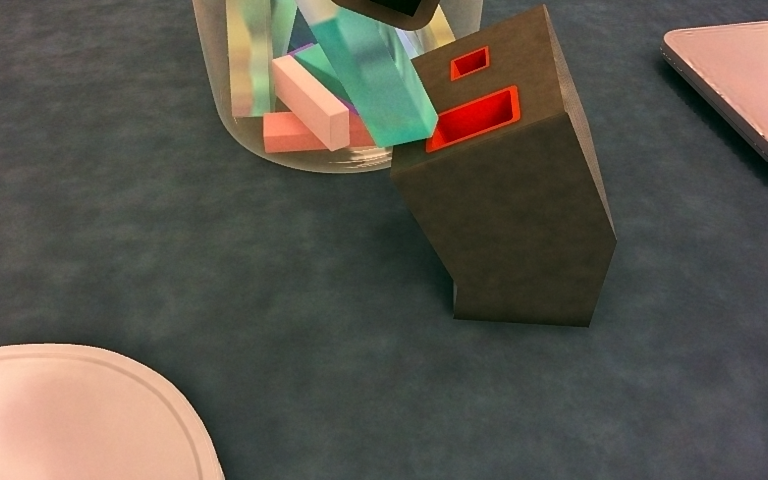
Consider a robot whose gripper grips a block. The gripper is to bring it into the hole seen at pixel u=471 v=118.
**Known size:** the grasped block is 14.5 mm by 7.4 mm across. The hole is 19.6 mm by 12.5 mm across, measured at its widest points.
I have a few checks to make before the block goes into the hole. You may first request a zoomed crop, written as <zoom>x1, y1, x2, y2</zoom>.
<zoom>260, 0, 570, 310</zoom>
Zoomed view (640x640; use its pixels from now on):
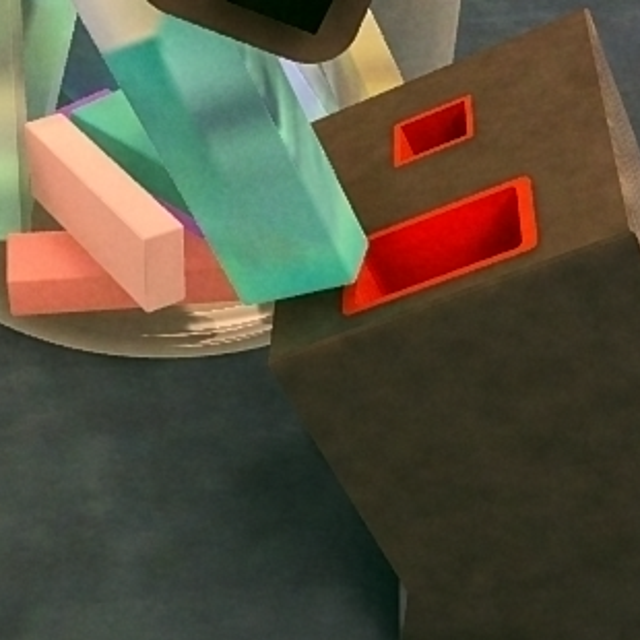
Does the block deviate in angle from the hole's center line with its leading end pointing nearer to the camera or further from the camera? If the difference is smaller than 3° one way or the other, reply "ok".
ok
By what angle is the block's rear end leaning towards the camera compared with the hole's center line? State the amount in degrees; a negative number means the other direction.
-1
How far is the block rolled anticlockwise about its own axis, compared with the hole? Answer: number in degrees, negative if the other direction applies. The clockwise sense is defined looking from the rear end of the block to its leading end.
-12
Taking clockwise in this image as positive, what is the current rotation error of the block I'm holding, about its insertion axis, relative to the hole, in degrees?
+12°
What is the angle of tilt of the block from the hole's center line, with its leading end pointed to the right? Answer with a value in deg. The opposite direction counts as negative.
-1
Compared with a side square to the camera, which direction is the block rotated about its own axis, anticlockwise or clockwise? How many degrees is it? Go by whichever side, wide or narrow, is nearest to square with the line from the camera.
clockwise, 30°
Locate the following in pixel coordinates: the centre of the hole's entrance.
[436, 245]
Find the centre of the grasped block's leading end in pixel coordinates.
[306, 276]
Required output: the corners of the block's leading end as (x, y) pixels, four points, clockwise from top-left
[260, 269], [370, 244], [356, 284], [243, 308]
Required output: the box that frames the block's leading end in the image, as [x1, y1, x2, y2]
[243, 244, 370, 308]
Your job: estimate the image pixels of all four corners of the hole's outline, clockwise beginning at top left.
[358, 244], [516, 184], [522, 245], [355, 306]
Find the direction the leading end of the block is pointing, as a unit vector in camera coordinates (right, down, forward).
[0.43, 0.69, 0.58]
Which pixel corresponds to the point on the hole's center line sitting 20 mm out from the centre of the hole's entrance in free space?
[363, 97]
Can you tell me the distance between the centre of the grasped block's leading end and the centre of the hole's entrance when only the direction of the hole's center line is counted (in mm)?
3 mm
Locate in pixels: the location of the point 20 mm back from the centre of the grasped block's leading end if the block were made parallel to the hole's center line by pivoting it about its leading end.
[225, 133]
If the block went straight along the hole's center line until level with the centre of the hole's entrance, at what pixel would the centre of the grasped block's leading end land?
[317, 296]
